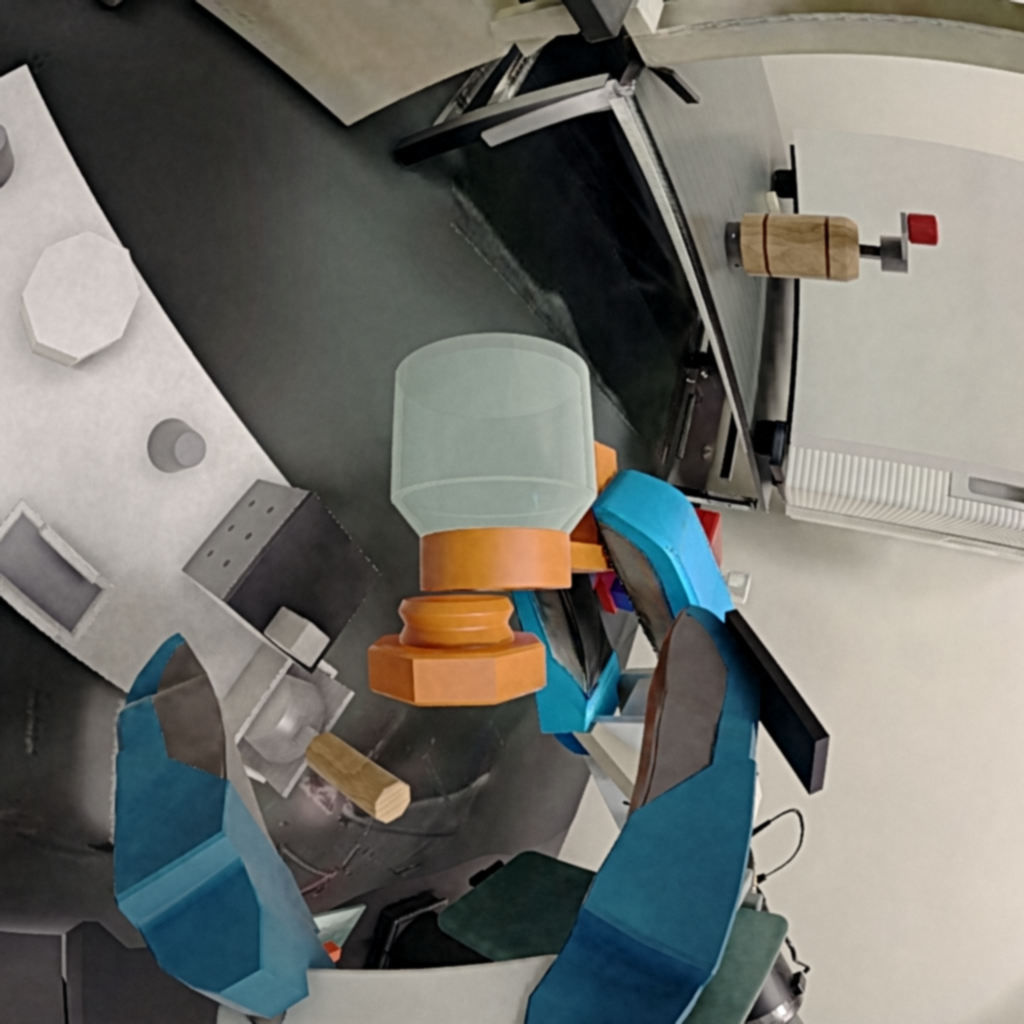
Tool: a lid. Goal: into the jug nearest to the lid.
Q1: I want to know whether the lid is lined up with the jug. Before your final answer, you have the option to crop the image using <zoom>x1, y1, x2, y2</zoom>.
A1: <zoom>330, 500, 660, 830</zoom>
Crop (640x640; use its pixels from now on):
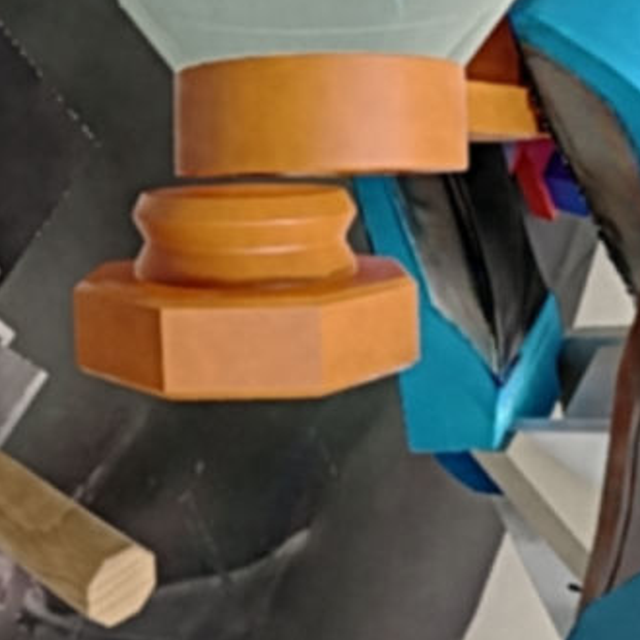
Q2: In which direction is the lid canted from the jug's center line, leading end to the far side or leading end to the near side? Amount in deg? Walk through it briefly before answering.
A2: Leading end at (243, 191)
20 mm back along its center line: (248, 335)
If it were straight, that would be at (247, 337)
The difference has a component of 1.5 px to the far side
At about 1.07 px/mm, that's 1.5 / 1.07 = 1.4 mm
Its back end leans asin(1.4 / 20) = 4° that way, so its leading end points to the near side
Answer: 4 deg to the near side
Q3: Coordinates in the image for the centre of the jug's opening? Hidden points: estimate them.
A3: (321, 173)
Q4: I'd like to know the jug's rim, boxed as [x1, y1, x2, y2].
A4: [206, 169, 436, 176]
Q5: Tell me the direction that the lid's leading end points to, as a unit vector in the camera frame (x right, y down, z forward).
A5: [-0.03, -0.99, 0.10]
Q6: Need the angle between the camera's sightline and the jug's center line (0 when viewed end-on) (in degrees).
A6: 89
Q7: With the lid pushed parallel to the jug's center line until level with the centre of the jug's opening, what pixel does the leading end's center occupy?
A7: (243, 174)
